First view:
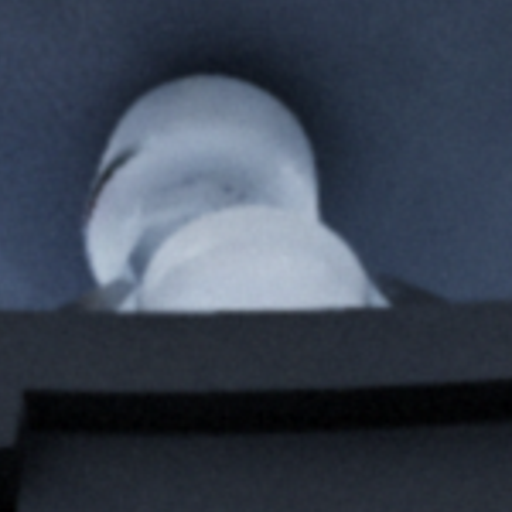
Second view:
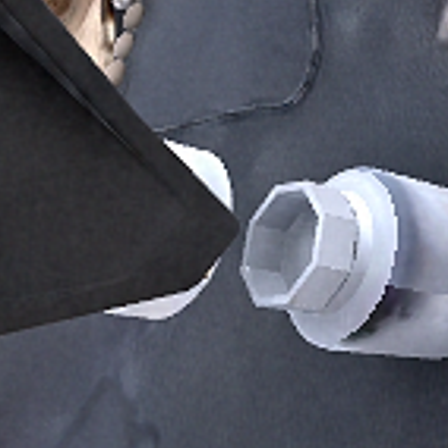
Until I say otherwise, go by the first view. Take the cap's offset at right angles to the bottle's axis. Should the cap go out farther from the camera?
Yes
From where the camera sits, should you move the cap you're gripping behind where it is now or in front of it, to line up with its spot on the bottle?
Behind
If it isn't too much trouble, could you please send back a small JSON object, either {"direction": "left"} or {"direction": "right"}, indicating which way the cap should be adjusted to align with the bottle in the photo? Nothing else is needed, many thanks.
{"direction": "left"}
